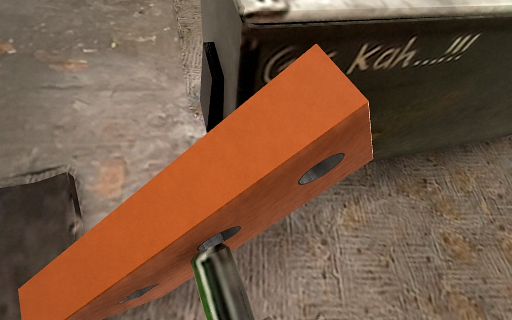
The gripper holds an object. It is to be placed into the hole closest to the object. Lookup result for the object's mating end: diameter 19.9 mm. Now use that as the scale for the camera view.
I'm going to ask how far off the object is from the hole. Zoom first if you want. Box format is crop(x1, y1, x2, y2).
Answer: crop(120, 190, 250, 320)
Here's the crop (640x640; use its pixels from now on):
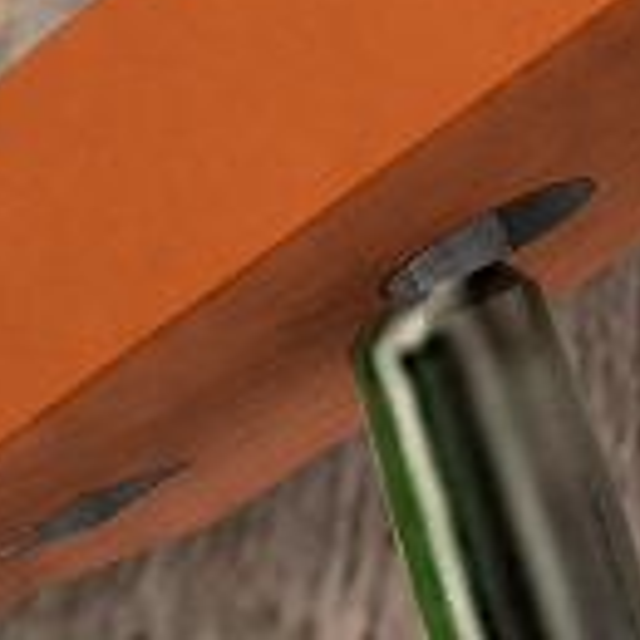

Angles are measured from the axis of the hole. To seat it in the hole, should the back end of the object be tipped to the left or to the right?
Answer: right

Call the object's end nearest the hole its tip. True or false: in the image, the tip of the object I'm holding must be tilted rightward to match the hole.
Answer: False

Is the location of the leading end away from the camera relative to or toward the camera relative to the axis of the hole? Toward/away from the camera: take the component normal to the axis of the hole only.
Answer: toward

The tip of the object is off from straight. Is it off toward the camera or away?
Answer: toward

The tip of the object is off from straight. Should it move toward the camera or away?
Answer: away
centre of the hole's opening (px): (490, 239)
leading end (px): (434, 286)
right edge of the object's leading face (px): (515, 253)
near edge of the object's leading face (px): (431, 287)
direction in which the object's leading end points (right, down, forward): [-0.37, -0.90, 0.24]
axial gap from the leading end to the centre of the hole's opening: 3 mm
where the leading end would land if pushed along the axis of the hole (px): (421, 254)
